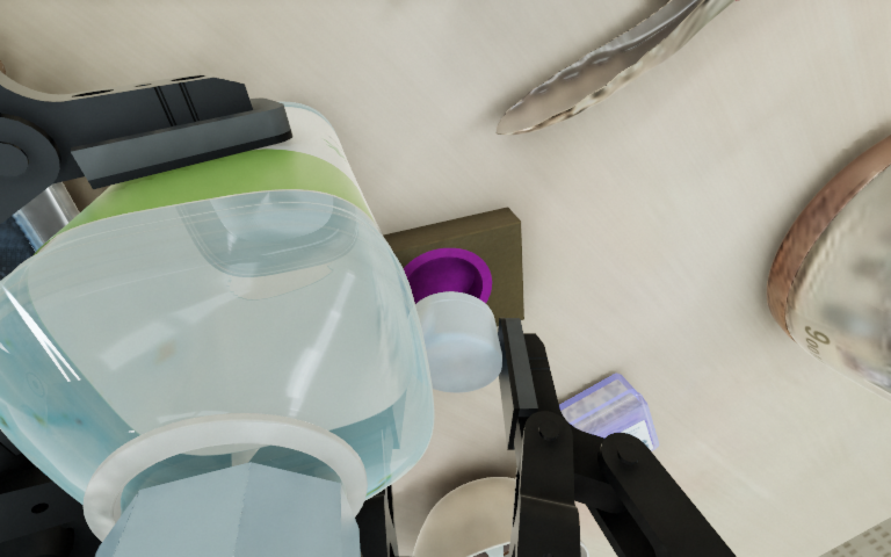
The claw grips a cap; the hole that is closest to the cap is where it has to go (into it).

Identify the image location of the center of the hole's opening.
(443, 291)
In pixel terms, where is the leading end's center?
(451, 323)
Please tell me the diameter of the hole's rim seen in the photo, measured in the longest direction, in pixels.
82
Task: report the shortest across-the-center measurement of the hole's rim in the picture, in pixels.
64
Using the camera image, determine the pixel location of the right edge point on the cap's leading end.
(494, 315)
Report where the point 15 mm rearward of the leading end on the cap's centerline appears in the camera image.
(450, 355)
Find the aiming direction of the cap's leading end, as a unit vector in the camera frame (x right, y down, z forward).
[0.02, -0.65, 0.76]
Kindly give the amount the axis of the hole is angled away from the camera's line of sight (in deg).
36.4
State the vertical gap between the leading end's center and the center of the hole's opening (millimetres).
28.8
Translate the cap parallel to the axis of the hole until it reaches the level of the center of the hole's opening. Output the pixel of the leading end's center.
(435, 281)
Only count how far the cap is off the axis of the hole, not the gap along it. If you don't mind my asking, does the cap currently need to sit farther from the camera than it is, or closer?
farther
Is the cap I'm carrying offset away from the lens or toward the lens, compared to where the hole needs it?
It's offset toward the lens.
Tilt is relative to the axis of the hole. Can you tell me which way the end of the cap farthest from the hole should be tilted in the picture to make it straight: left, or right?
Right
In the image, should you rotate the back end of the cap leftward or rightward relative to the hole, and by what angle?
Rightward, 15.3°
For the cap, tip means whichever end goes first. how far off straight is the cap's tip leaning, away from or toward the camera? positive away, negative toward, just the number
-3.4°
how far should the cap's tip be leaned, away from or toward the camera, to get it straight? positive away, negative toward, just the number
+3.4°
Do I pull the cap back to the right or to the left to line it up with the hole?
right
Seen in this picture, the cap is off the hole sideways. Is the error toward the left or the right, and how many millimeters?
Toward the left, 1.7 mm
